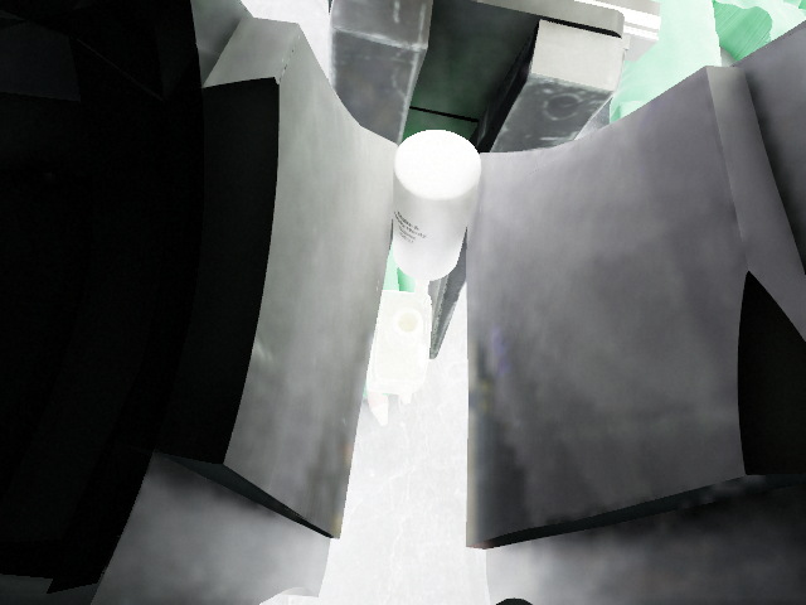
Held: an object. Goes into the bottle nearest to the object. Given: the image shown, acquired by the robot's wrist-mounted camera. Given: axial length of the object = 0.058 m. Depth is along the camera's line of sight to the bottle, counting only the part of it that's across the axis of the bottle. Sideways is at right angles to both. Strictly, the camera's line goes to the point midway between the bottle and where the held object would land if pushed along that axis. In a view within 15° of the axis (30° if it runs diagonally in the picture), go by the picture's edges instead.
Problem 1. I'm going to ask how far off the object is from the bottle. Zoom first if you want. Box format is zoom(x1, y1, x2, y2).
zoom(350, 220, 480, 350)
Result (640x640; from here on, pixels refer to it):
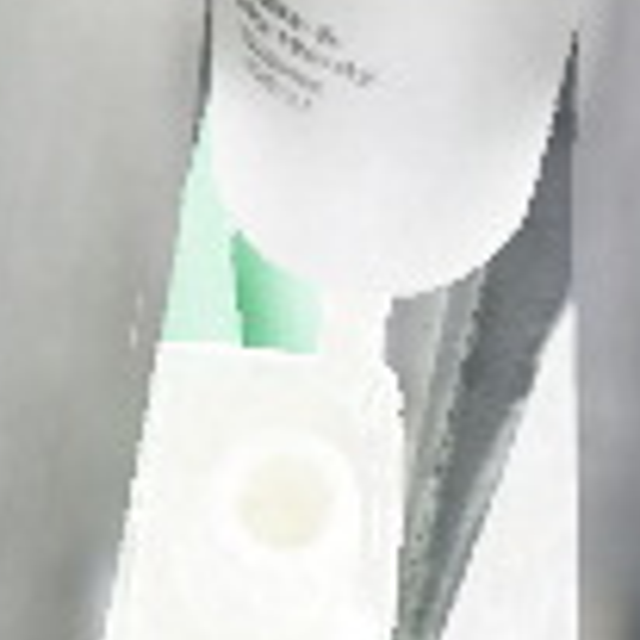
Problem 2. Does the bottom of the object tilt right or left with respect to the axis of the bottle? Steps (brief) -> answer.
Bottom at (344, 384)
30 mm back along its center line: (378, 120)
If it were straight, that would be at (463, 137)
The difference has a component of 83.4 px left
At about 21.4 px/mm, that's 83.4 / 21.4 = 3.9 mm
Its rear end leans asin(3.9 / 30) = 7° that way, so its bottom points right
Final answer: right
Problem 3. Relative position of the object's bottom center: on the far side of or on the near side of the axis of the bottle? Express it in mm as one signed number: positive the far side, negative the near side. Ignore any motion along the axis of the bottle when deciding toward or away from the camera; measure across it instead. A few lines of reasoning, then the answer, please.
Bottom at (344, 384), bottle at (284, 500)
Gap along the axis ≈ 21.4 mm
Pushed straight in, it lands at (285, 505)
Its miss has a component of 4.2 px to the near side
Scale that way ≈ 13.69 px/mm
Offset = 4.2 / 13.69 = 0.3 mm
Final answer: -0.3
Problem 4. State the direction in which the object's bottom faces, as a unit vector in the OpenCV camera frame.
[-0.02, 0.40, 0.92]
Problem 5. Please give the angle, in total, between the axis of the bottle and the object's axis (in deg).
8°
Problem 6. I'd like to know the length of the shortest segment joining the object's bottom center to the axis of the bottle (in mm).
0.4 mm
